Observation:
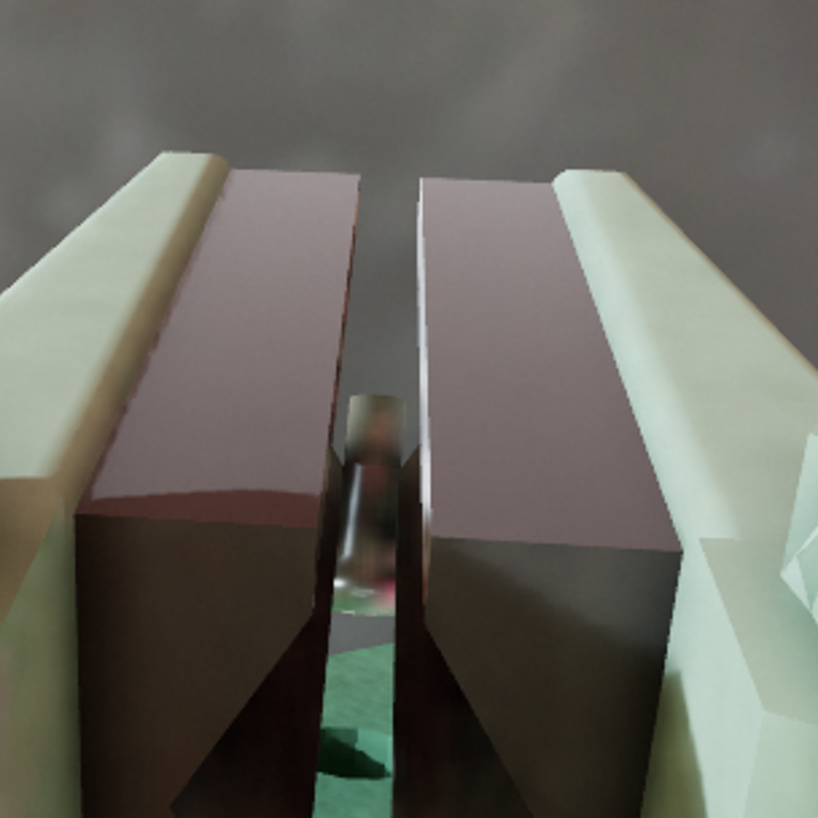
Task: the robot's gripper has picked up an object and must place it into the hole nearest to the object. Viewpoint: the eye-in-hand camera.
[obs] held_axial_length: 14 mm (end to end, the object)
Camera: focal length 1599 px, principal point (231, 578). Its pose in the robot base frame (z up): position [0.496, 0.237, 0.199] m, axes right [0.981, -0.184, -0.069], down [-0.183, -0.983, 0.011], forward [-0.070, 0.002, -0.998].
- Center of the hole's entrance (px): (352, 752)
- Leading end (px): (360, 613)
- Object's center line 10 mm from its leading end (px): (373, 455)
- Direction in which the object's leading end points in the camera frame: [-0.09, 0.99, -0.07]
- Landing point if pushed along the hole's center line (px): (348, 752)
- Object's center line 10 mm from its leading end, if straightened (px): (374, 457)
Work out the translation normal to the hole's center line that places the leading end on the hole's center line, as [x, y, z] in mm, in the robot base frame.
[0.2, -0.1, 0.0]
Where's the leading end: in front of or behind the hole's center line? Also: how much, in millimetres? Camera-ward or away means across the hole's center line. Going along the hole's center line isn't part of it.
0.0 mm
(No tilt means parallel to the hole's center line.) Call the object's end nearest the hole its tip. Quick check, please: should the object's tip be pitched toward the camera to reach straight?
No
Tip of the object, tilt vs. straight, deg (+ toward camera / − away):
21°
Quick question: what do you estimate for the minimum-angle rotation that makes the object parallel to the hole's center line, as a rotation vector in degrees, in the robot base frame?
[20, -6, 0]
